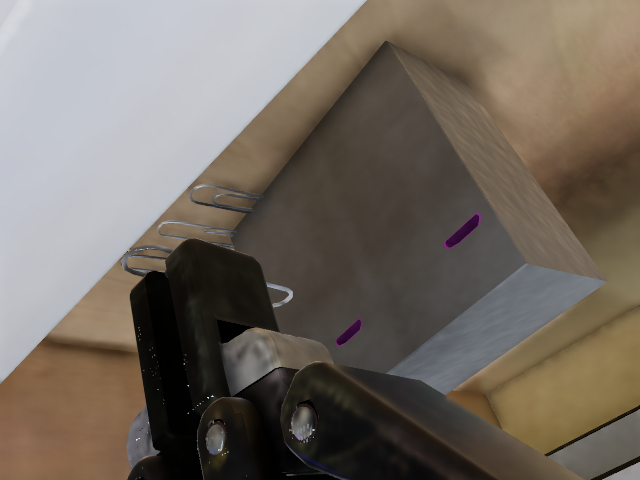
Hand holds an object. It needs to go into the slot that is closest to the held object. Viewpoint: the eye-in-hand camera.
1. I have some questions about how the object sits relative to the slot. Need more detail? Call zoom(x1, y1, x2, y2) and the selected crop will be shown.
zoom(270, 220, 450, 400)
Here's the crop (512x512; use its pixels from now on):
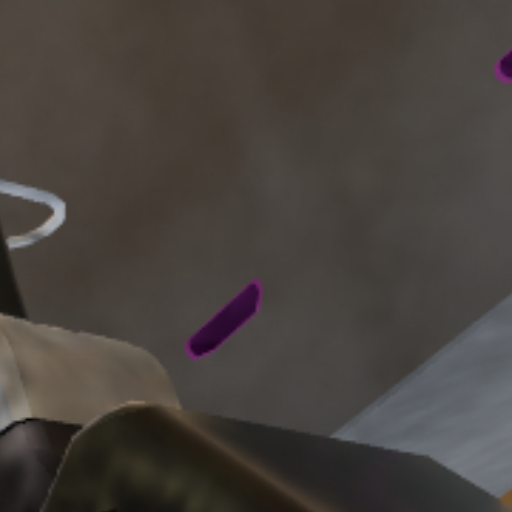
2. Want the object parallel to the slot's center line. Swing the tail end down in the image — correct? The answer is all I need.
Yes
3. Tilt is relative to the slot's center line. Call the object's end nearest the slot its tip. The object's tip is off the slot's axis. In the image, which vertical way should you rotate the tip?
Up
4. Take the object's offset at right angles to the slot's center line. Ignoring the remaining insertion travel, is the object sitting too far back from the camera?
No.
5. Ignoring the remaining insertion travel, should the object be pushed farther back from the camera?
Yes.
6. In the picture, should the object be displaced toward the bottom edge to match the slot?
Yes
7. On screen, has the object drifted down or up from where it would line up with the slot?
Up
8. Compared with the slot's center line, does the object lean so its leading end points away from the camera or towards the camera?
Away
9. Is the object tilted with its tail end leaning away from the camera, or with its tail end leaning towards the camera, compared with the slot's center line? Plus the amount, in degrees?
Towards, 7°
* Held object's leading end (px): (50, 231)
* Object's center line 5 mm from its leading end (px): (11, 220)
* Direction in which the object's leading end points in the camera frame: [0.66, 0.26, 0.71]
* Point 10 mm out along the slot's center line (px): (152, 319)
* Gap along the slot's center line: 28 mm
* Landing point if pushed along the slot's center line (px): (269, 252)
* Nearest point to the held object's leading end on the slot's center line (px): (5, 310)
